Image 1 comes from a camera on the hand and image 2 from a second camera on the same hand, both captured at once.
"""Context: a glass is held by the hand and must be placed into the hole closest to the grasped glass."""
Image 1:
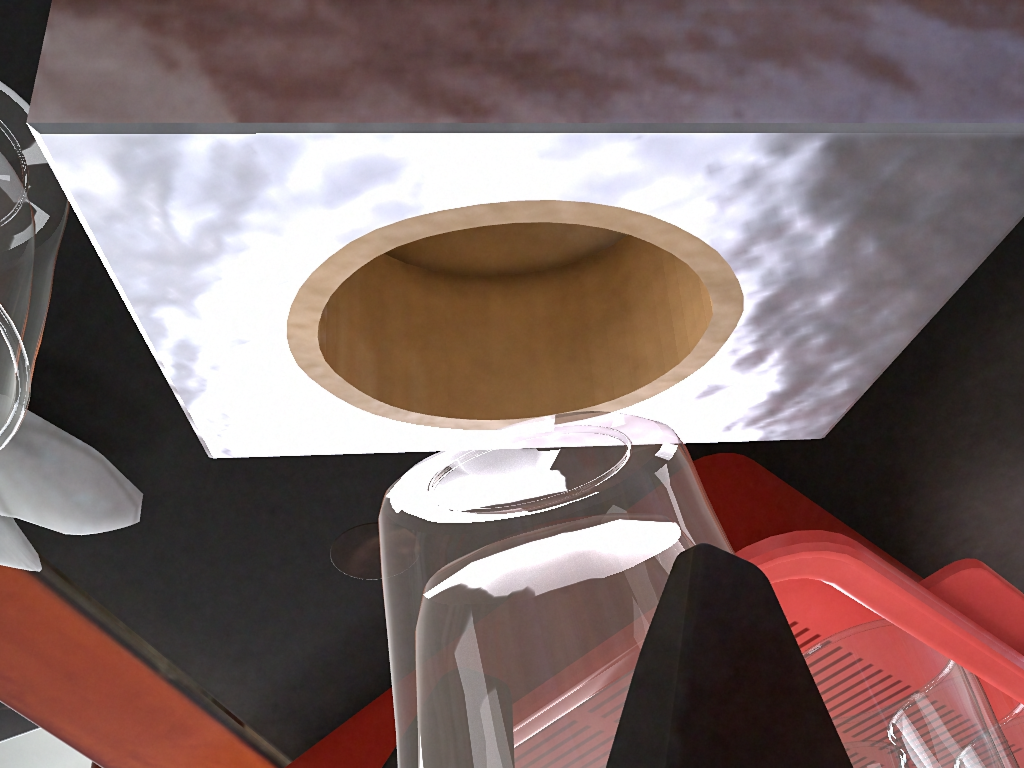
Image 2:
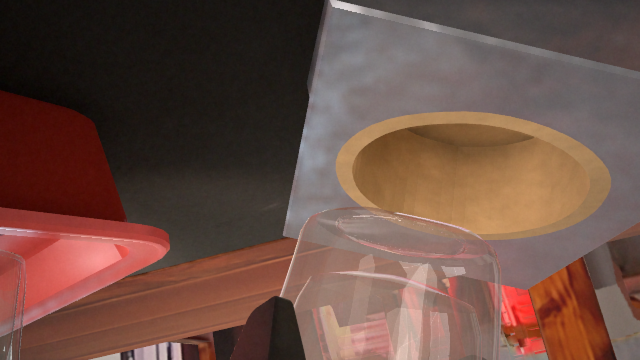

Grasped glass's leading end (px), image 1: (533, 467)
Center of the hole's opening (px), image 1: (515, 338)
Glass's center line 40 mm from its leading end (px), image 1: (599, 749)
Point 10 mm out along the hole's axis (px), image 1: (520, 401)
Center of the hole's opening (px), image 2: (464, 187)
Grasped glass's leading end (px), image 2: (401, 233)
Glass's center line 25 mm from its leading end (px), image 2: (382, 341)
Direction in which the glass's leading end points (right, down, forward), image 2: [0.21, -0.92, 0.32]
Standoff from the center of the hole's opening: 14.5 mm
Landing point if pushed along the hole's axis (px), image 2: (408, 180)
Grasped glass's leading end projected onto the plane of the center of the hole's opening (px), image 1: (526, 380)
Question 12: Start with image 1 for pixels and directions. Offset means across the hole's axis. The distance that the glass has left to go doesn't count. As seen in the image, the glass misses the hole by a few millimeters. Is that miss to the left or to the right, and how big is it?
To the right, 1.2 mm
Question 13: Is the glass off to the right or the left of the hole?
It's off to the right.
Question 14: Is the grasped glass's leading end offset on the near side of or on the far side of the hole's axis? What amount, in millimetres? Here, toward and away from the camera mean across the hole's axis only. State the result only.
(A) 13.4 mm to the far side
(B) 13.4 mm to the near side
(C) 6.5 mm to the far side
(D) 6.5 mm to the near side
A
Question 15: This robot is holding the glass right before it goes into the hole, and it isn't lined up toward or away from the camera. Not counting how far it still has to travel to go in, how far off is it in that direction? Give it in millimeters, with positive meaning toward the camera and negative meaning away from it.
-13.4 mm
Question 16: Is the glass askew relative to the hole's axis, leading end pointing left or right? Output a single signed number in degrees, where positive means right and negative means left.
-8
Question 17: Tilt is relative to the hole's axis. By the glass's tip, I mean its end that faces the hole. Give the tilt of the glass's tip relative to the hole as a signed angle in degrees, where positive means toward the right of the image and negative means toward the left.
-8°
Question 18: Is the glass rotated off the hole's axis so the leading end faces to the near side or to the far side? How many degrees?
Near side, 2 degrees
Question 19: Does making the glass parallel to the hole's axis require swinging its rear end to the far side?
No
